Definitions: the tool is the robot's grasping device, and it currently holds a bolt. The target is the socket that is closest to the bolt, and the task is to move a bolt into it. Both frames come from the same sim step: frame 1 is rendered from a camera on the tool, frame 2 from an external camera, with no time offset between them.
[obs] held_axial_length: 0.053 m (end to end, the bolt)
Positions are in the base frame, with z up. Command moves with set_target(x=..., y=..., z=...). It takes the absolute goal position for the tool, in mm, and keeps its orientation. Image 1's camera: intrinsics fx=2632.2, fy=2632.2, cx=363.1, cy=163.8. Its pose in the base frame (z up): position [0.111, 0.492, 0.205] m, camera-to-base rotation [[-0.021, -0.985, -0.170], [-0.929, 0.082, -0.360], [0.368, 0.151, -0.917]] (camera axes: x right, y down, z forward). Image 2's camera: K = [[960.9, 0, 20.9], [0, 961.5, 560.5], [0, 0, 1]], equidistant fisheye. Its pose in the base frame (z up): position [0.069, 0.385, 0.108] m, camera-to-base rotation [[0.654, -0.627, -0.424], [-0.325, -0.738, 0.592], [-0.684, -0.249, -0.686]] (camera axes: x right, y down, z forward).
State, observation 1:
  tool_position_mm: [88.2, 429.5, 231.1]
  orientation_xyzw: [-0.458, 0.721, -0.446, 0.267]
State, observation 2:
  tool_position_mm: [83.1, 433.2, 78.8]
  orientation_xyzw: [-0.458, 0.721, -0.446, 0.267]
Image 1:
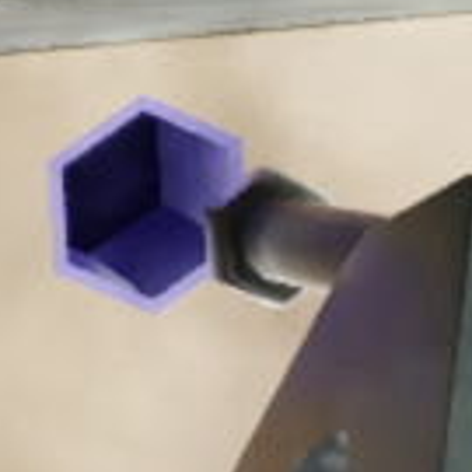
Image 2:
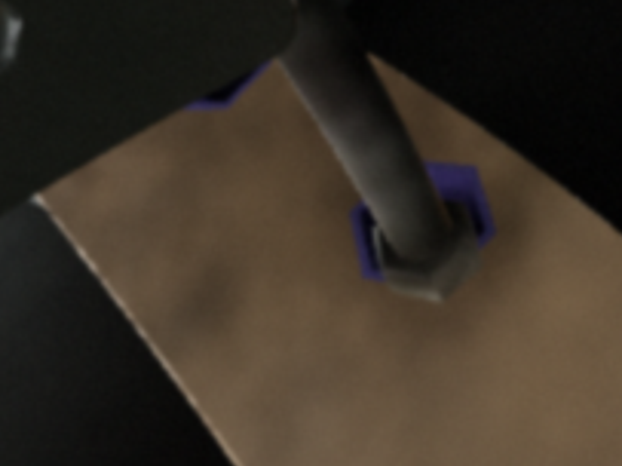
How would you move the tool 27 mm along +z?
set_target(x=83.1, y=433.2, z=105.8)

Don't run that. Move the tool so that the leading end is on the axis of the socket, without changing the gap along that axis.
set_target(x=85.2, y=439.9, z=78.8)
